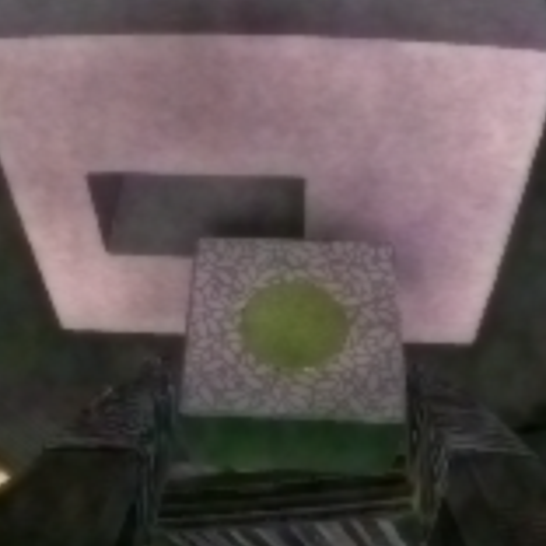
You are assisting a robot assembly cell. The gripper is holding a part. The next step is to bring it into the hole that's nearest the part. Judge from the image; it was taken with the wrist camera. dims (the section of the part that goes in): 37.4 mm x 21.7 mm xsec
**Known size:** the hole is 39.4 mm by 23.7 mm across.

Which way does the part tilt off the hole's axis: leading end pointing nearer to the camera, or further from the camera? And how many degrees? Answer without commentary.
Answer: 0 degrees
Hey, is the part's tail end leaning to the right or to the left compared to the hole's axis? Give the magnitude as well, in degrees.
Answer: right, 1 degree
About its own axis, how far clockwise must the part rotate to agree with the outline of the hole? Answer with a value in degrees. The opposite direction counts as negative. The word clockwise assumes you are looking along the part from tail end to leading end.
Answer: -1
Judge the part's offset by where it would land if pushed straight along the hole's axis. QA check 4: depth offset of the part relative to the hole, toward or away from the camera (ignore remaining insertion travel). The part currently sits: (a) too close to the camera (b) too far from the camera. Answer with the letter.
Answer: b
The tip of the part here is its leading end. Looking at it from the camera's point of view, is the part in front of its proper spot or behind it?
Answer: behind
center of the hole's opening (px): [198, 217]
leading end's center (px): [293, 271]
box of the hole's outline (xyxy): [84, 171, 306, 261]
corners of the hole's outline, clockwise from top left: [84, 171], [306, 176], [303, 261], [106, 255]
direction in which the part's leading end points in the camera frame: [0.01, -0.81, 0.58]
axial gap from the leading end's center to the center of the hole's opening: 1.4 mm
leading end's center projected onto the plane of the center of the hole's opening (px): [294, 265]
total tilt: 1 degree
